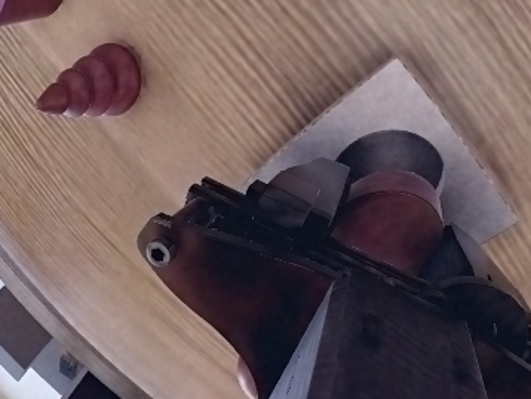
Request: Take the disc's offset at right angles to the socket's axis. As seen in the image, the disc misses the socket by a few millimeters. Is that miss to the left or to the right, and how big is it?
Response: To the right, 2.5 mm
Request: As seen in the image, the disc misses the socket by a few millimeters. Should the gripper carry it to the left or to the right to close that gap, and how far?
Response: To the left, 2.5 mm
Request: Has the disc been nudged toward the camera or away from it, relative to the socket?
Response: Away from it
